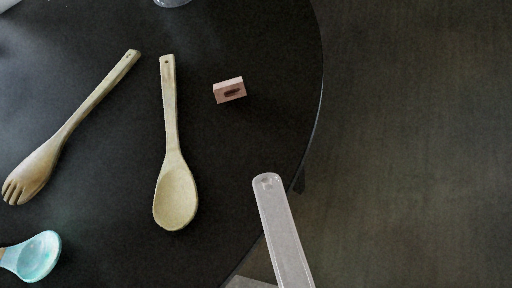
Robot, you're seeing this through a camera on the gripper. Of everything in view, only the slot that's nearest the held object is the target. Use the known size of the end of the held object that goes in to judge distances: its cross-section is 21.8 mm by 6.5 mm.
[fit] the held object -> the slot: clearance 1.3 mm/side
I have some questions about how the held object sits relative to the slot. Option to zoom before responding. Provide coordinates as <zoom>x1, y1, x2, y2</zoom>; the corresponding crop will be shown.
<zoom>120, 48, 360, 288</zoom>
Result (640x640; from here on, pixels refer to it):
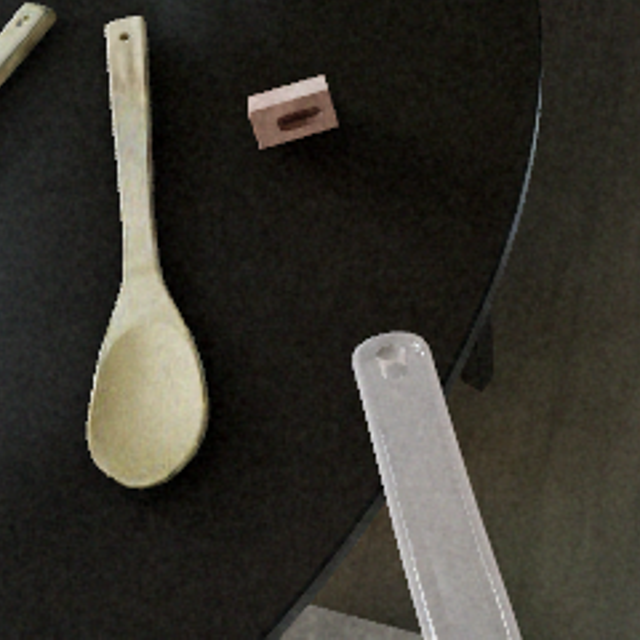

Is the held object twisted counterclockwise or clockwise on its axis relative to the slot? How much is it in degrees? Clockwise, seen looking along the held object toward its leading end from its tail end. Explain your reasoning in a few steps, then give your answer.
Across its leading end, its midline runs from (367, 343) to (405, 335)
Matched to the slot, that would run from (367, 345) to (404, 334)
So it's rolled about 5° clockwise
So: clockwise, 5 deg

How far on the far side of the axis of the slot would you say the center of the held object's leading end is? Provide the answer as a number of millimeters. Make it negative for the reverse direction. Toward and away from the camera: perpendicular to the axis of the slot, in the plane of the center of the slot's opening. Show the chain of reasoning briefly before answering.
Leading end at (386, 339), slot at (299, 119)
Gap along the axis ≈ 242.8 mm
Pushed straight in, it lands at (324, 112)
Its miss has a component of 1.6 px toward the camera
Scale that way ≈ 1.86 px/mm
Offset = 1.6 / 1.86 = 0.9 mm
So: -0.9

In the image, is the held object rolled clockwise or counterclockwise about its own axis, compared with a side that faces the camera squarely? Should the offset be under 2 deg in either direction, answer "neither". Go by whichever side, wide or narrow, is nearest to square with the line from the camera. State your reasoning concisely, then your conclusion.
Across its leading end, its midline runs from (367, 343) to (405, 335)
Square to the camera, that would run from (367, 345) to (404, 334)
So it's rolled about 5° clockwise
So: clockwise

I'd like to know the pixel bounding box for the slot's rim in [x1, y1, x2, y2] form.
[276, 106, 322, 131]

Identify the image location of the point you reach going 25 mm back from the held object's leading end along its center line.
(400, 387)
